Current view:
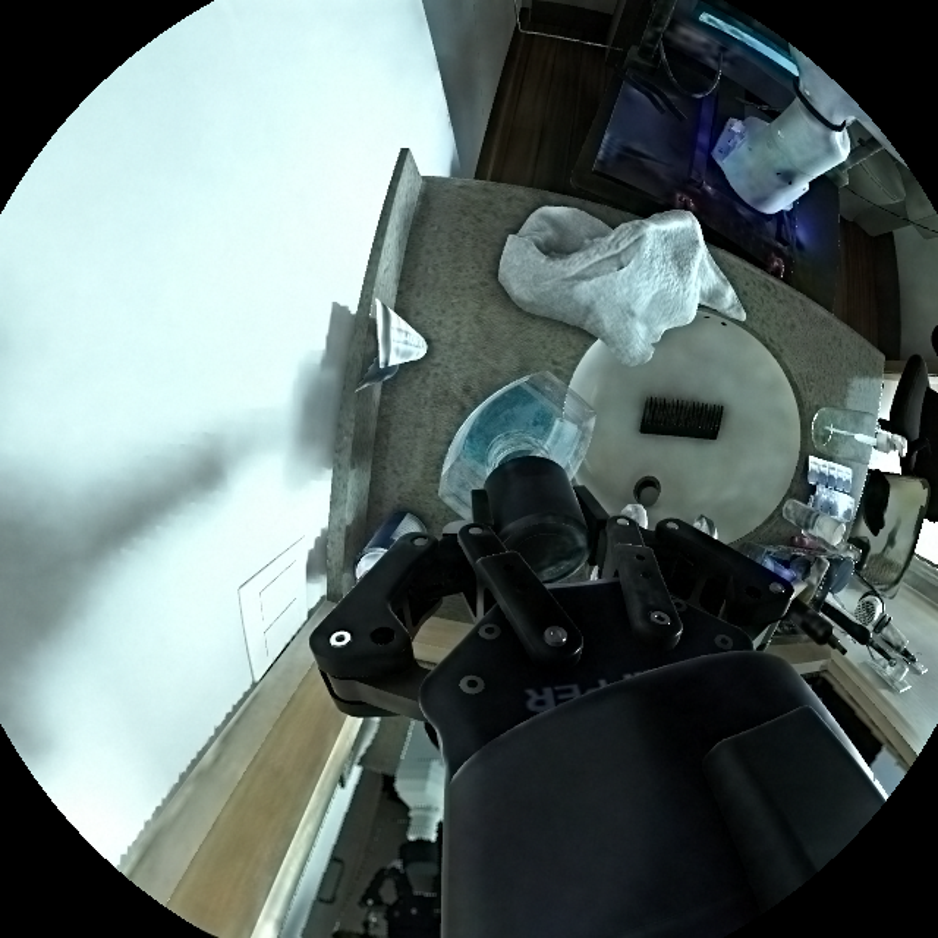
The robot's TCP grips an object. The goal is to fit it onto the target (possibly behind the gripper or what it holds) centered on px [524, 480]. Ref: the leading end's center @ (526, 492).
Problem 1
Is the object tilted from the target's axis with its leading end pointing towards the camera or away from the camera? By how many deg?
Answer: towards, 21°
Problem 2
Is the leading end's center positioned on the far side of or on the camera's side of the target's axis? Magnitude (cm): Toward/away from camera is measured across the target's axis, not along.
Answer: far side, 0.31 cm
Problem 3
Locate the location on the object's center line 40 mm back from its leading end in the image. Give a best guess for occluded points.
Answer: (542, 552)
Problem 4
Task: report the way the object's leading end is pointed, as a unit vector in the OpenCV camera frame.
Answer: [-0.03, -0.54, 0.84]
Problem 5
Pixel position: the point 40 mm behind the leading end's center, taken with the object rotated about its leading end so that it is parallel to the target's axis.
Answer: (535, 521)
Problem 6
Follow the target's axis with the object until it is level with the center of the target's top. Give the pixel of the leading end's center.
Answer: (525, 486)
